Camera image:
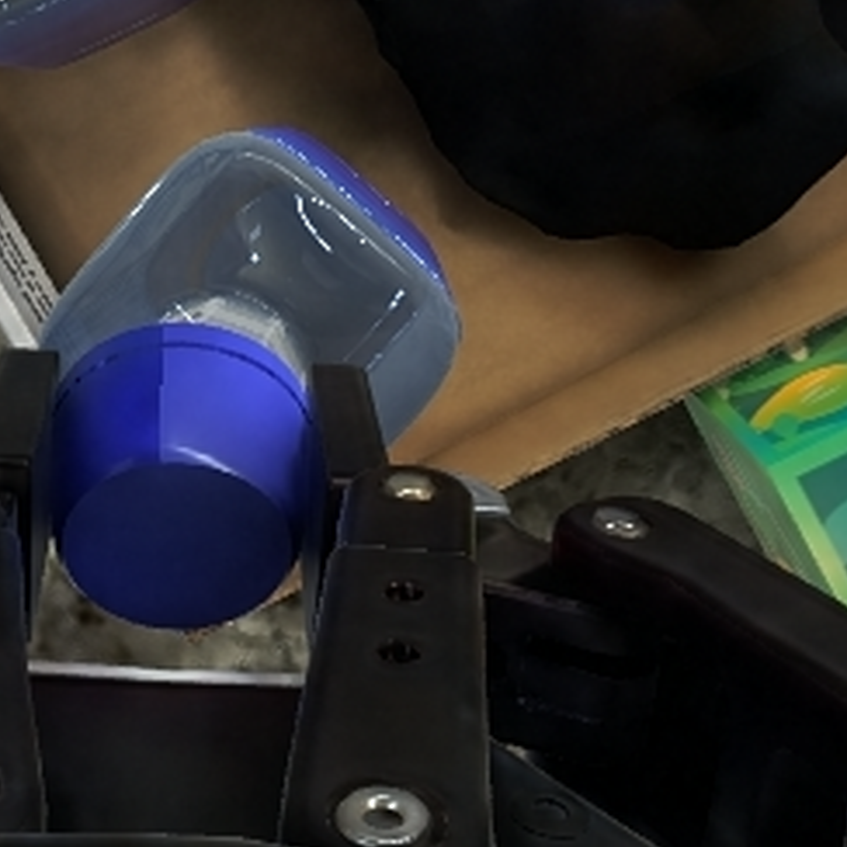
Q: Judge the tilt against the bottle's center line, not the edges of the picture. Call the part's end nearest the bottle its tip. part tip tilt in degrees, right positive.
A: -6.2
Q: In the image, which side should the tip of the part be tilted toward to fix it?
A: Right
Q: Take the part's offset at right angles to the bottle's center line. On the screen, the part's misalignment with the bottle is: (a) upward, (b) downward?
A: (a) upward
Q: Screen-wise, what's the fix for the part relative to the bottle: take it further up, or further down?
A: Take it further down on the screen.
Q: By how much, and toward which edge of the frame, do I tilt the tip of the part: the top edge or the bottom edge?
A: 27.3° toward the bottom edge
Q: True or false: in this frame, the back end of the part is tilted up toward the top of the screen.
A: False
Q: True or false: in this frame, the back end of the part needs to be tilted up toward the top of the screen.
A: True
